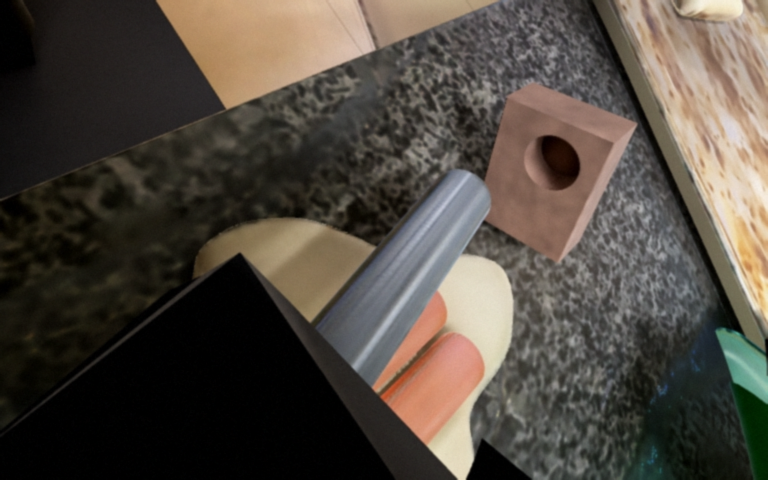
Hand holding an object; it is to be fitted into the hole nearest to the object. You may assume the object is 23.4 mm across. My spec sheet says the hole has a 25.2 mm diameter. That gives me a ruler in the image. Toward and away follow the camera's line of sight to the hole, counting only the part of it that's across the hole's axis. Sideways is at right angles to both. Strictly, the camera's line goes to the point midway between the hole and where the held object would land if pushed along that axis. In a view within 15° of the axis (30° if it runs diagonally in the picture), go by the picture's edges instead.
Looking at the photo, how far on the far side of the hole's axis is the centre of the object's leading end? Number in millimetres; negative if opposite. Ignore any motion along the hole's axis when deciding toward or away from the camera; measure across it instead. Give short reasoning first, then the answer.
Leading end at (462, 195), hole at (550, 163)
Gap along the axis ≈ 47.8 mm
Pushed straight in, it lands at (525, 152)
Its miss has a component of 13.6 px to the far side
Scale that way ≈ 2.01 px/mm
Offset = 13.6 / 2.01 = 6.8 mm
=> 6.8
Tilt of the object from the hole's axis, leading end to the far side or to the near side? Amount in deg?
6° to the far side
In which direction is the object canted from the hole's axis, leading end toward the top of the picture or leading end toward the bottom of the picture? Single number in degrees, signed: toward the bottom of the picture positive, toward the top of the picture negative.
-11
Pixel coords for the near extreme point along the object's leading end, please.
(482, 179)
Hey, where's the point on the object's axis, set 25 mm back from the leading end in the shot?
(434, 231)
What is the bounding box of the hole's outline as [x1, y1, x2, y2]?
[524, 135, 580, 190]
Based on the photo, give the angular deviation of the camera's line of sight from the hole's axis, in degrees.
34
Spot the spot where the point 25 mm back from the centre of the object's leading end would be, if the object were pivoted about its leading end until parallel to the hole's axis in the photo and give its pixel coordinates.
(421, 224)
